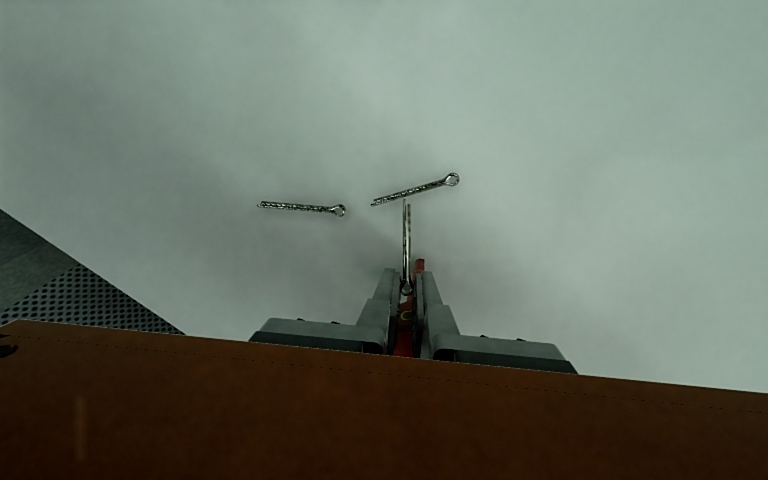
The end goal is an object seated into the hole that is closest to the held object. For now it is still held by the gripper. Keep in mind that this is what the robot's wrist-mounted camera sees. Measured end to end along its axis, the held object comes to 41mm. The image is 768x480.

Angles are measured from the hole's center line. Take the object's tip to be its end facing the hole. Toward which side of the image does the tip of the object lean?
Left
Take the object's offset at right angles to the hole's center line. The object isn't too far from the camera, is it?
No, it isn't.
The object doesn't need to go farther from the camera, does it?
Yes, it does.
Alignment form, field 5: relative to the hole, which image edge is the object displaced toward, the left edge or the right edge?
Left edge
